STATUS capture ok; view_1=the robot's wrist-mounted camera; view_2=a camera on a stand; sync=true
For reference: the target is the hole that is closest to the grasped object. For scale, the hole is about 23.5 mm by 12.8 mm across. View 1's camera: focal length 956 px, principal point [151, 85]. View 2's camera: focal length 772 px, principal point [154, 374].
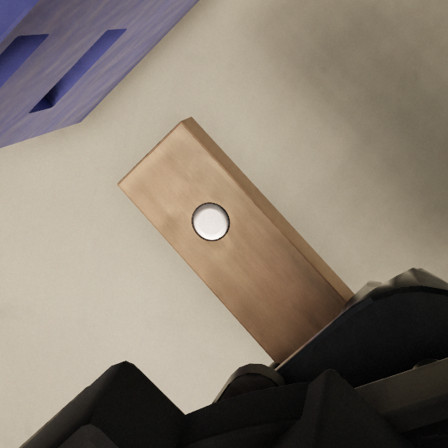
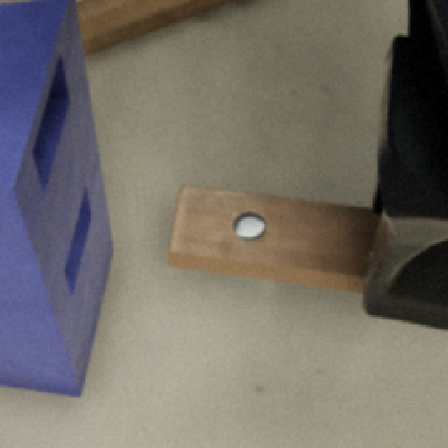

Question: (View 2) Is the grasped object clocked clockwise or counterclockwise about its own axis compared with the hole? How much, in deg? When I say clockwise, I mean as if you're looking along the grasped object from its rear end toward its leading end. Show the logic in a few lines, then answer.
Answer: Across its leading end, its midline runs from [167, 259] to [180, 192]
Matched to the hole, that would run from [167, 258] to [180, 193]
So it's rolled about 1° counterclockwise
Answer: 1° counterclockwise
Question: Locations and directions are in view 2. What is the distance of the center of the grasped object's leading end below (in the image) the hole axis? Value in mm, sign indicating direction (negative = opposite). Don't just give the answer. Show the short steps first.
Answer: Leading end at [174, 225], hole at [78, 242]
Gap along the axis ≈ 22.7 mm
Pushed straight in, it lands at [77, 213]
Its miss has a component of 28.8 px toward the top of the picture
Scale that way ≈ 4.33 px/mm
Offset = 28.8 / 4.33 = 6.7 mm
Answer: -6.7
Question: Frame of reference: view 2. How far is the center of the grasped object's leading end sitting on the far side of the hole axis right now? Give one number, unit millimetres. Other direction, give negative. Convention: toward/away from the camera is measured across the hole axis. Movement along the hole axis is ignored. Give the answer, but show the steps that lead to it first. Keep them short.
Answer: View 2: leading end at [174, 225], hole at [78, 242]
View 1: leading end at [153, 149], hole at [78, 70]
Let g be the gap along the axis, d the offset away from view 2's camera, and s the offset downward in view 2
s ≈ -6.7 mm
In view 2 it looks 21.0 mm out along the axis: 0.98 g + 0.21 d = 21.0
In view 1 it looks 0.2 mm across the axis (right is positive): 0.77 d - 0.64 s = 0.2
Solving: g = 22.6 mm, d = -5.3 mm
Answer: -5.3
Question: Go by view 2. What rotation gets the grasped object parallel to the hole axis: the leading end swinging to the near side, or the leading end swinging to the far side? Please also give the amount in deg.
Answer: 0°
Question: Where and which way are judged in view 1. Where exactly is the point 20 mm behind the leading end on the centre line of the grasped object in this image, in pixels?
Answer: [226, 229]
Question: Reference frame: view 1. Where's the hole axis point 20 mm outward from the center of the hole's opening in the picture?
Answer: [146, 143]
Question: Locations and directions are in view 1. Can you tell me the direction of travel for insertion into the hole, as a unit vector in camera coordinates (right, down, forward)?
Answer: [-0.68, -0.72, 0.14]
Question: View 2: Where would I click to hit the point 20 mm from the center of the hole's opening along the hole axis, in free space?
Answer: [161, 253]
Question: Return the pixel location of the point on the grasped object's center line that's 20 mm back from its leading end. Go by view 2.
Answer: [261, 236]
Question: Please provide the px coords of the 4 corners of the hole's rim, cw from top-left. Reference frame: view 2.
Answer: [85, 185], [91, 216], [72, 298], [64, 271]
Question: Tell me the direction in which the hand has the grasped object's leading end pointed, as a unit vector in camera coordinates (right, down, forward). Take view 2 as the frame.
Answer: [-0.98, -0.15, 0.10]
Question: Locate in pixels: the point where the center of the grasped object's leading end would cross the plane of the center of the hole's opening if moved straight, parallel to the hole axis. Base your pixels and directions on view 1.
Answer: [73, 63]
